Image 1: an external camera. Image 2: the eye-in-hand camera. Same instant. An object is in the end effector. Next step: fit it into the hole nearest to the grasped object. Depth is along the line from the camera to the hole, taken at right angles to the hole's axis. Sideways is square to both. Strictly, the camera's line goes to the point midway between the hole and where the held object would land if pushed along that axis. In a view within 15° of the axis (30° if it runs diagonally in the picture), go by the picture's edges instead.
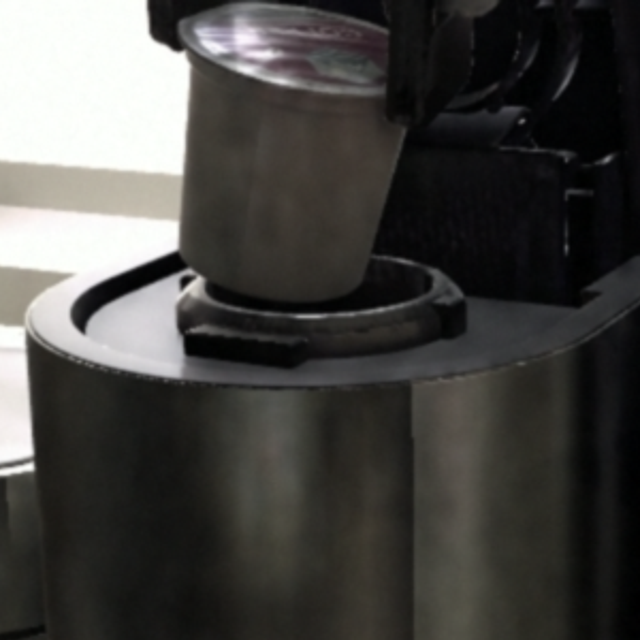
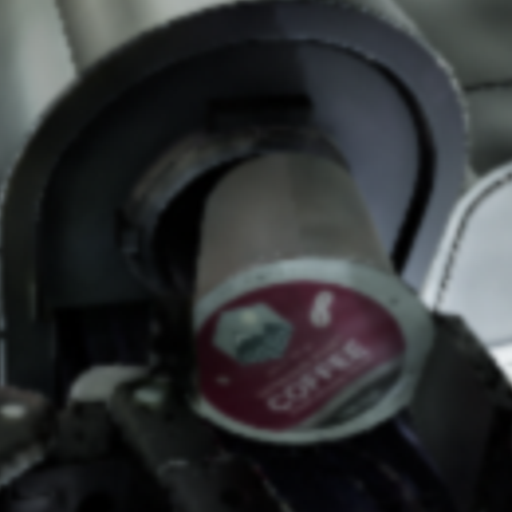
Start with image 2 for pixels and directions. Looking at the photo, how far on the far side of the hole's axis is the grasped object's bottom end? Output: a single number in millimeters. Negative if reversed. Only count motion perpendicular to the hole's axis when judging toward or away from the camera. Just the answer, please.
-4.6
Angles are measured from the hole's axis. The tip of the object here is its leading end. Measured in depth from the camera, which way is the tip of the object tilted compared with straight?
Away from the camera
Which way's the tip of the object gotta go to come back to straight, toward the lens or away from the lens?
Toward
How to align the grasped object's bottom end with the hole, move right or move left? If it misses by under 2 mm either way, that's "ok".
Left
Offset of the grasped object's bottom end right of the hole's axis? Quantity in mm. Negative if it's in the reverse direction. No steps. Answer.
9.4
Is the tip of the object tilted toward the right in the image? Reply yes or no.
yes
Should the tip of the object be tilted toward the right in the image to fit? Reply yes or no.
no
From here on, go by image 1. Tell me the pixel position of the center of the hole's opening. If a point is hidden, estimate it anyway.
[319, 283]
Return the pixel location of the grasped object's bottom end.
[270, 262]
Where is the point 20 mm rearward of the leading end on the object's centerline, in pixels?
[287, 168]
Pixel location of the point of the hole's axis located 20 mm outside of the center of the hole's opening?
[316, 185]
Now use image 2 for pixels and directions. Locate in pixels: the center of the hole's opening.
[245, 232]
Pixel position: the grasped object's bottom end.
[283, 218]
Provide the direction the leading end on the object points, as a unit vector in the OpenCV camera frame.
[0.02, -0.61, 0.79]
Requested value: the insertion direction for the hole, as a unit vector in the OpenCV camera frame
[-0.23, -0.66, 0.72]
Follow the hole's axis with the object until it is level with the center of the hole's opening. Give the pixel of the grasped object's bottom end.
[276, 203]
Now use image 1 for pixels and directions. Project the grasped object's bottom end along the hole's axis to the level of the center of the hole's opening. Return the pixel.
[271, 289]
